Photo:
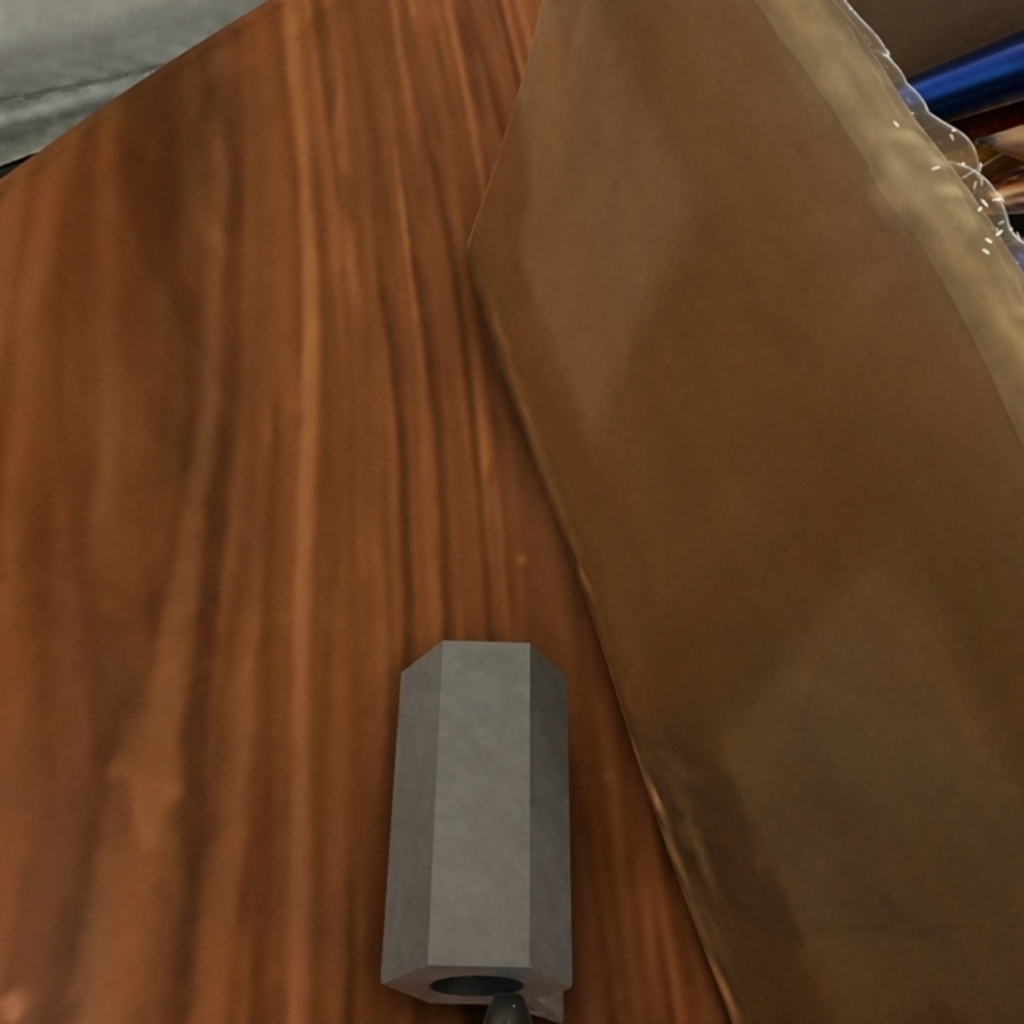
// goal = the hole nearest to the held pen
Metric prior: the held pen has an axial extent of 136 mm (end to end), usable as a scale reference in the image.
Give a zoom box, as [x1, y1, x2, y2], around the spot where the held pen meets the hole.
[330, 724, 630, 1024]
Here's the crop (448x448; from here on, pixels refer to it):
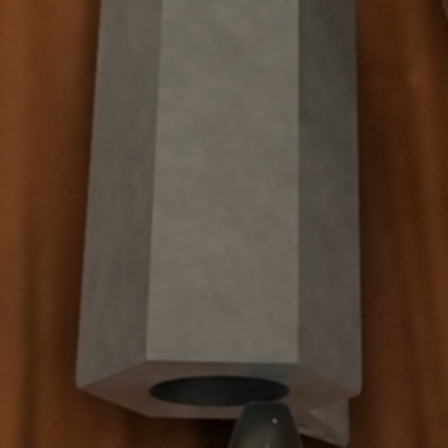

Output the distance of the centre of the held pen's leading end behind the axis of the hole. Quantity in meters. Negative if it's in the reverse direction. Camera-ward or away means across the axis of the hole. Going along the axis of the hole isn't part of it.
-0.002

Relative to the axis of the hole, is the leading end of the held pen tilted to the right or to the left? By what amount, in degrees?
0.1 deg left

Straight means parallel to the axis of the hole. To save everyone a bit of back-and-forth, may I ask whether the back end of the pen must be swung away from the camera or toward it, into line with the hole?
Toward

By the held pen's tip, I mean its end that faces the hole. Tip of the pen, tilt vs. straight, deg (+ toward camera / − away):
13.7°
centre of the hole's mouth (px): (218, 391)
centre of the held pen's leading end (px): (266, 402)
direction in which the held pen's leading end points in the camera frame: [0.01, -0.94, 0.35]
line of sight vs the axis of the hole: 77.6 deg
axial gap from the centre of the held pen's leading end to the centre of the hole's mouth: 0.001 m
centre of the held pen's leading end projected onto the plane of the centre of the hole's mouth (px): (266, 387)
